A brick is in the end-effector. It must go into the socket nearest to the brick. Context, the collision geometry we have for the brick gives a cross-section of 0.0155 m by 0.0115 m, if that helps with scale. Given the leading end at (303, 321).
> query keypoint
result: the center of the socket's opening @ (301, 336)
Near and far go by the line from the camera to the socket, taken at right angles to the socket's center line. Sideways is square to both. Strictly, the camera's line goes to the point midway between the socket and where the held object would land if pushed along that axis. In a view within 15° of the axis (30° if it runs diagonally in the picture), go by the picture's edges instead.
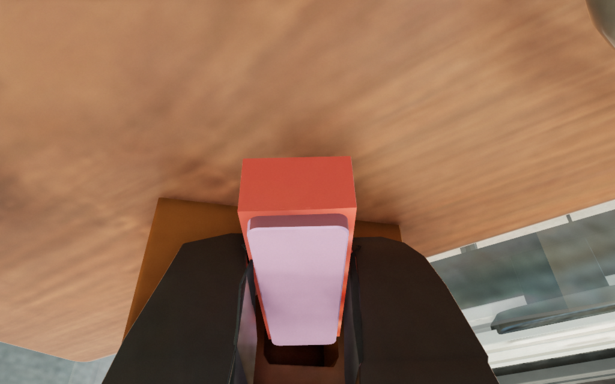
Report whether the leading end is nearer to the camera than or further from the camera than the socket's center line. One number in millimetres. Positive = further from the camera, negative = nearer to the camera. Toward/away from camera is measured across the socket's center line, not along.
+2

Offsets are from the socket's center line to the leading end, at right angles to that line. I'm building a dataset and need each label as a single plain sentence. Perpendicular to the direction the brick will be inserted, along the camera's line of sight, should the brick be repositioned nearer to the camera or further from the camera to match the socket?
It should be repositioned nearer to the camera.

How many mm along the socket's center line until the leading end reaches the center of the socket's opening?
3 mm

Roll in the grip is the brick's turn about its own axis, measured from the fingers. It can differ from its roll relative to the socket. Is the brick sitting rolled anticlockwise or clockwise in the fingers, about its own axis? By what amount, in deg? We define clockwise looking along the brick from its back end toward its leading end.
1 degree anticlockwise

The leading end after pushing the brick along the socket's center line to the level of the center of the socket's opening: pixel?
(301, 326)

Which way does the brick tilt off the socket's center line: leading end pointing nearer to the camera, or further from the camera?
further

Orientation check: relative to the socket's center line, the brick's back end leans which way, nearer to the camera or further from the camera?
nearer

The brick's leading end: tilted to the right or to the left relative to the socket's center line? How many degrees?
11 degrees right

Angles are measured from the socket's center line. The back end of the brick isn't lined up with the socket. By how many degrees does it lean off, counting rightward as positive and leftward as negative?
-11°

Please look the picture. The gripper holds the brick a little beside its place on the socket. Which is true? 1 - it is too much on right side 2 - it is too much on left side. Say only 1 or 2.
2

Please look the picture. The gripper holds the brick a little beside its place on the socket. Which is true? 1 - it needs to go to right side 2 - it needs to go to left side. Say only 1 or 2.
1

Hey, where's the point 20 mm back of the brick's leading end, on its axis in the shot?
(301, 280)

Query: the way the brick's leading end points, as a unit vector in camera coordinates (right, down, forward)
[0.01, 0.62, 0.79]

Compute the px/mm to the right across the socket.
4.5

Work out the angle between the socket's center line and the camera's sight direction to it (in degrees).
23
